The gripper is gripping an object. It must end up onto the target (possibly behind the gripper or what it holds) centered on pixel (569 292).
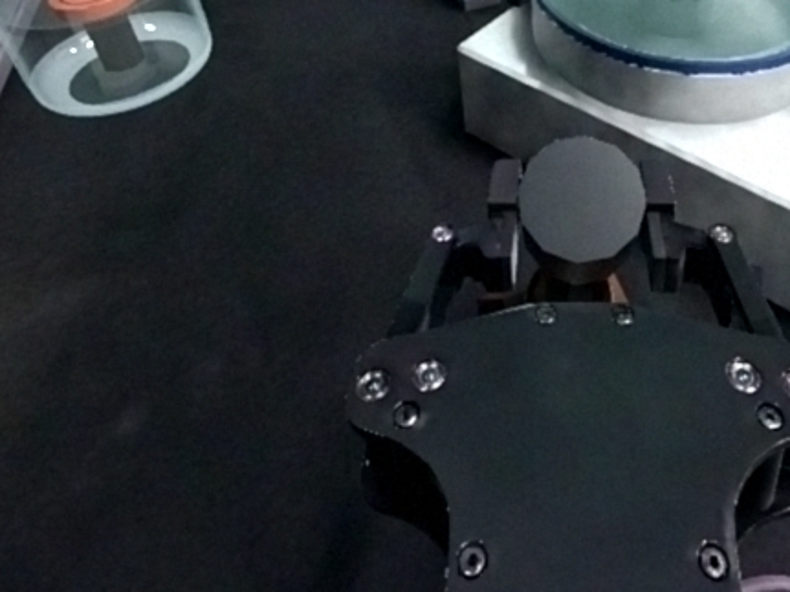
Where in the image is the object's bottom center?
(579, 222)
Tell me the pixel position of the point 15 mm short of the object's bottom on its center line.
(580, 204)
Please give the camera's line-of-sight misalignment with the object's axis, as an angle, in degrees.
18
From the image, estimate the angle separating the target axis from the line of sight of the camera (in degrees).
32
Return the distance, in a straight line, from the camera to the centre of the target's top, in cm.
19.7 cm
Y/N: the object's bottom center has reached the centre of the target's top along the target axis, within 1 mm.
No
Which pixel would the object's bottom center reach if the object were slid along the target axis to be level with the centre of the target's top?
(578, 246)
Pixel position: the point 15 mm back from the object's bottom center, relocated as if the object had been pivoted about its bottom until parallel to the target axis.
(581, 187)
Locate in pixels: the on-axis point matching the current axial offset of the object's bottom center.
(570, 267)
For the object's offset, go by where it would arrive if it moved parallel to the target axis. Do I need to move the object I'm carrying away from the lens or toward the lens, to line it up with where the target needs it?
I need to move it toward the lens.
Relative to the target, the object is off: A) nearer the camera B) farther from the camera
B
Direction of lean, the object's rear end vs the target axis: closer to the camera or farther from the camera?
Closer
